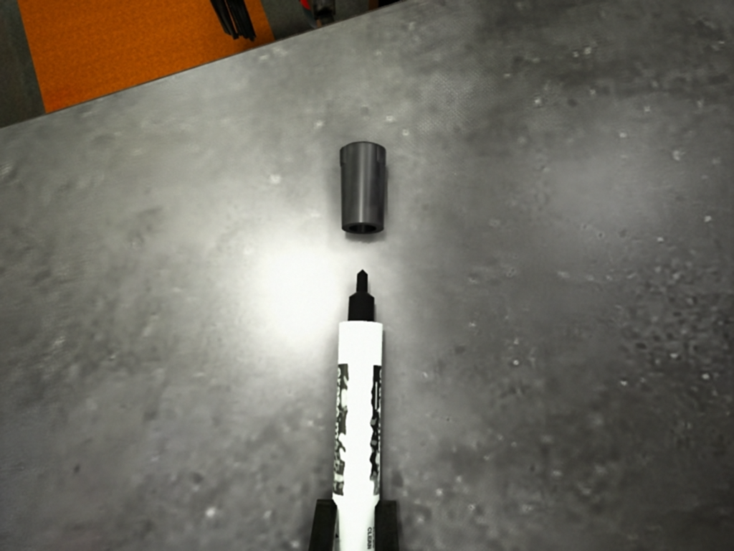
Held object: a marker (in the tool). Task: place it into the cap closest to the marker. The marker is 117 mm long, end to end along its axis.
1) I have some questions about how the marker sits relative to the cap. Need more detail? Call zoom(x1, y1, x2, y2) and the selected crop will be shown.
zoom(270, 210, 440, 380)
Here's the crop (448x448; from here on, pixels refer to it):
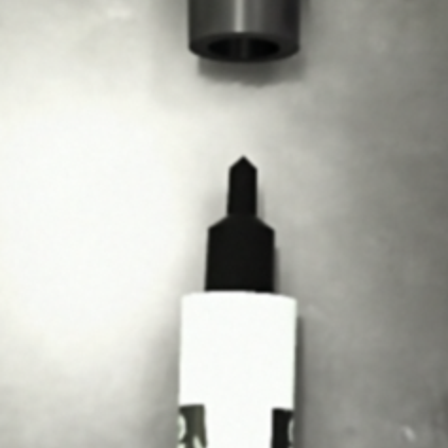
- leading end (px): (243,155)
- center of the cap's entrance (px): (243,48)
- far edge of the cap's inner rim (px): (243,58)
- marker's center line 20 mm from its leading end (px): (239,293)
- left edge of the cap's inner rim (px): (207,47)
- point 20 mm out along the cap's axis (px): (242,184)
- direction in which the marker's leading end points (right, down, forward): [0.03, -0.97, 0.24]
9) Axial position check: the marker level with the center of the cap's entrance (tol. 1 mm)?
no
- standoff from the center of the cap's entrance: 15.5 mm
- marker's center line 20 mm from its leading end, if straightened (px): (242,294)
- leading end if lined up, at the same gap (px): (242,153)
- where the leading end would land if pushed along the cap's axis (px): (244,51)
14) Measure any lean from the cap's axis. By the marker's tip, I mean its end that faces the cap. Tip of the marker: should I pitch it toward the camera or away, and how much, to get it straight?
Toward, 3°
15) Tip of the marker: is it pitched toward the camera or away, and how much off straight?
Away, 3°
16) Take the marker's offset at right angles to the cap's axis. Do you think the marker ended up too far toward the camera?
No
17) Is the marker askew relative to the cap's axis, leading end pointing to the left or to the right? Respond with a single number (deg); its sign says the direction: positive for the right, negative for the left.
+1
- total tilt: 3°
